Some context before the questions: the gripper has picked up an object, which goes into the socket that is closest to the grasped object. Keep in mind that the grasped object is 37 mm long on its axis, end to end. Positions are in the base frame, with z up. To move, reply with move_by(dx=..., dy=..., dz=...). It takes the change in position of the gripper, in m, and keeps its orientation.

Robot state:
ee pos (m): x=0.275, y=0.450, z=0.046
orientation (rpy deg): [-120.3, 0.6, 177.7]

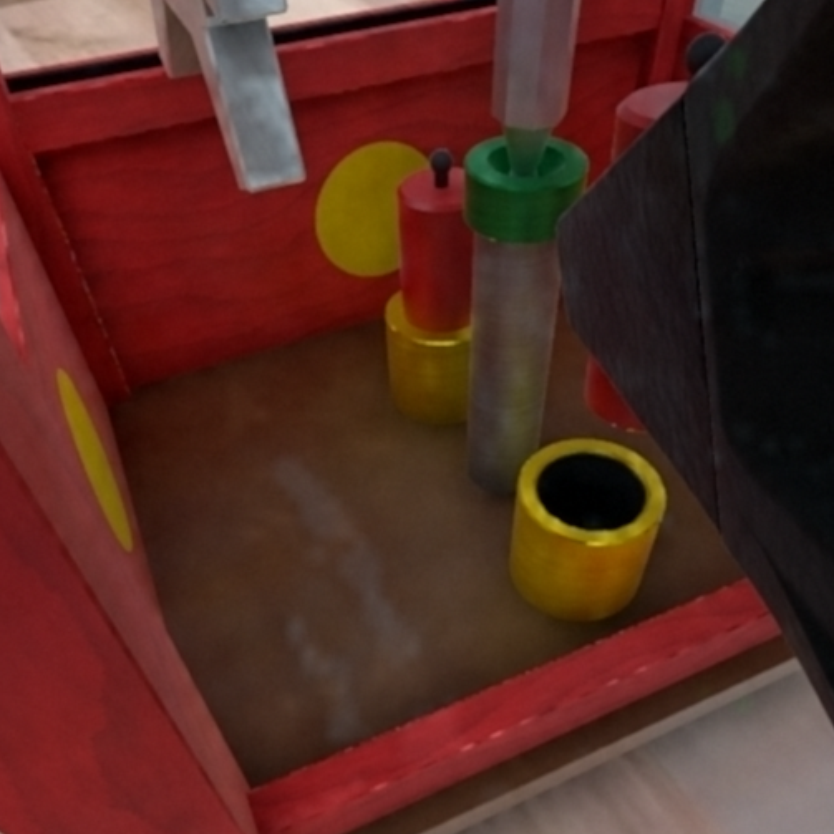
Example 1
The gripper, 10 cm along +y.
move_by(dx=0.000, dy=0.100, dz=0.000)
